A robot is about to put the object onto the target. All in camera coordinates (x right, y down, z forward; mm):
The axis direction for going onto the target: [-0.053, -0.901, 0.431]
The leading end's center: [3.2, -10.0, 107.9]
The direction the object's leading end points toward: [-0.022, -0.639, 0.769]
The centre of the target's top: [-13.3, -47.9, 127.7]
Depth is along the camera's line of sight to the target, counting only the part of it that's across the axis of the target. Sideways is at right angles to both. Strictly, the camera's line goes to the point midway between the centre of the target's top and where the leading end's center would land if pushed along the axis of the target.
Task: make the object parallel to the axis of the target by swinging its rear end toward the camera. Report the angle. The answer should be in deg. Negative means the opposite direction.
-25
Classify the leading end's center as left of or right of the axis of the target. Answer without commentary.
right
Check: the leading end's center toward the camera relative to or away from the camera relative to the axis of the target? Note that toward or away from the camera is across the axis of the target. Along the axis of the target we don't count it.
toward
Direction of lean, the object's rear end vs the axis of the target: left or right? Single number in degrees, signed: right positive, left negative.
-2
